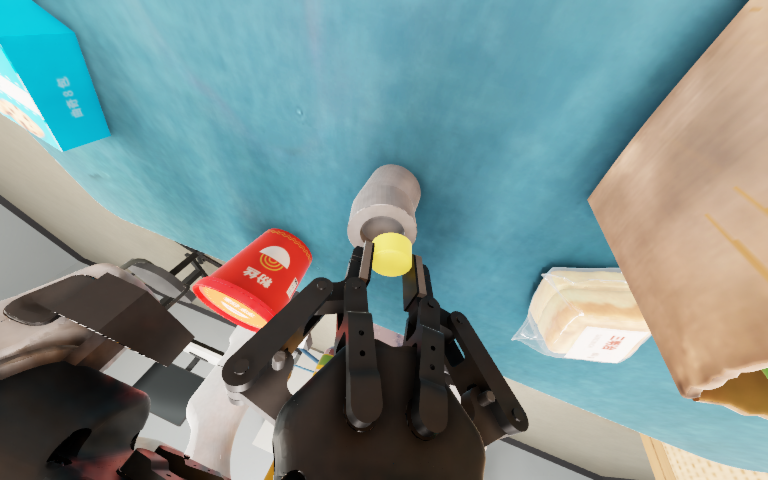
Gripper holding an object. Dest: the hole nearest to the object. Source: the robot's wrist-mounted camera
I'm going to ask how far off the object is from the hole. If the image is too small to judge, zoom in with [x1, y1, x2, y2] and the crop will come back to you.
[340, 170, 460, 290]
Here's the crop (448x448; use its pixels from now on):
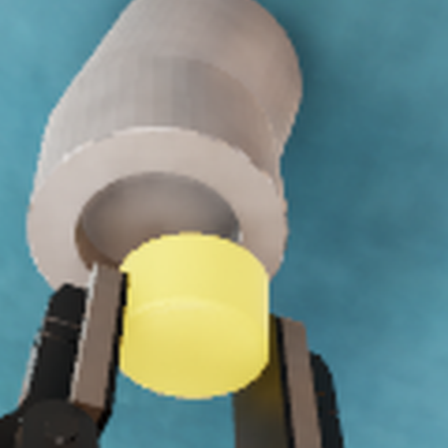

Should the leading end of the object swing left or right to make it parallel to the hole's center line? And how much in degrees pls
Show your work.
Leading end at (192, 287)
10 mm back along its center line: (190, 325)
If it were straight, that would be at (193, 322)
The difference has a component of 3.0 px left
At about 5.1 px/mm, that's 3.0 / 5.1 = 0.6 mm
Its rear end leans asin(0.6 / 10) = 3° that way, so its leading end points right
So: 3° left

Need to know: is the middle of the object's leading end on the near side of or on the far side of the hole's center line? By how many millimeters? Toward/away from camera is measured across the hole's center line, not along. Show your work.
Leading end at (192, 287), hole at (157, 240)
Gap along the axis ≈ 17.5 mm
Pushed straight in, it lands at (191, 233)
Its miss has a component of 6.8 px to the near side
Scale that way ≈ 3.5 px/mm
Offset = 6.8 / 3.5 = 1.9 mm
So: 1.9 mm to the near side

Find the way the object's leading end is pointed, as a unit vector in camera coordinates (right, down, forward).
[0.07, -0.72, 0.69]

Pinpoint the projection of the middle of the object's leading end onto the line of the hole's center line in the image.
(156, 294)
